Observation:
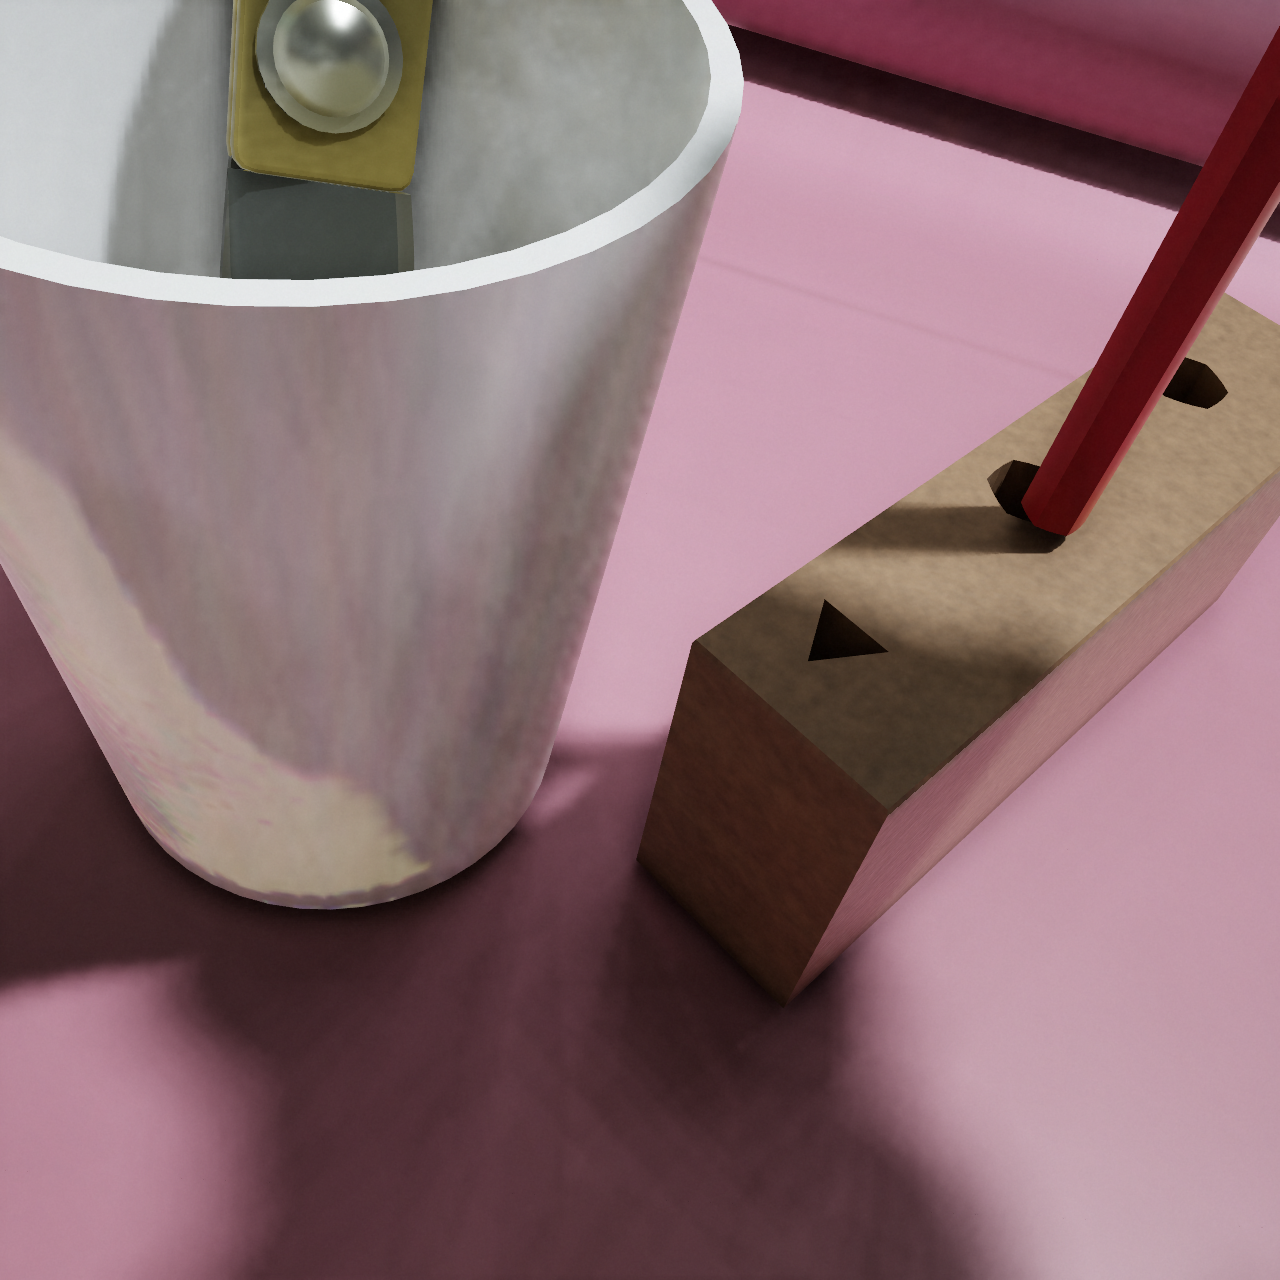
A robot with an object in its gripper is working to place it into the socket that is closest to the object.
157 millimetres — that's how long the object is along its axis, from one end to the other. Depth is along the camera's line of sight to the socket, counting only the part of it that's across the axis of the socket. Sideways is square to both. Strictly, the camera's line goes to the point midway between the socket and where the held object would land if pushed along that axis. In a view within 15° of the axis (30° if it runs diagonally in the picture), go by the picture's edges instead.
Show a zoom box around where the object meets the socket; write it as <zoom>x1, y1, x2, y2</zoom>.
<zoom>890, 350, 1250, 710</zoom>
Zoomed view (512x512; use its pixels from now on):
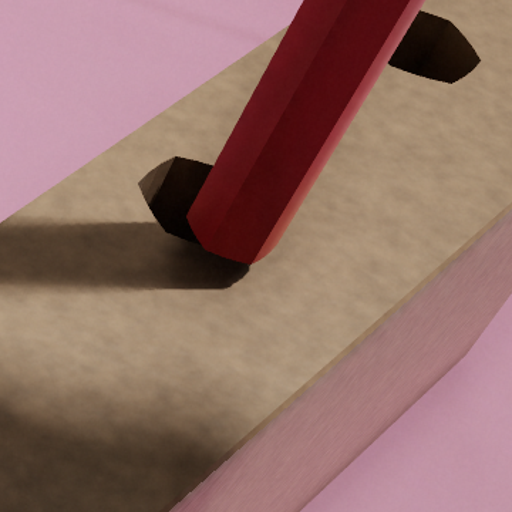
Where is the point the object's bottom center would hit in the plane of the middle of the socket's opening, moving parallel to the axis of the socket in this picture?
[218, 255]
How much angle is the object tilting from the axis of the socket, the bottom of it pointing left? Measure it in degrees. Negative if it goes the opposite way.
+1
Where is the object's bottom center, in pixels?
[231, 230]
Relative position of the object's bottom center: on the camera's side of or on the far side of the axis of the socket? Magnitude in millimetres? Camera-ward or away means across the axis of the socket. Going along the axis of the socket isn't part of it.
6 mm to the camera's side
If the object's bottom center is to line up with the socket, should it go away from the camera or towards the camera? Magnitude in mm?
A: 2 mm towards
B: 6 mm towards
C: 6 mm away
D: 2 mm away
C
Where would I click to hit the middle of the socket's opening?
[204, 203]
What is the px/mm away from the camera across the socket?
6.8
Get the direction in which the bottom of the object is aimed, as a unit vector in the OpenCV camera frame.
[-0.15, 0.62, 0.77]
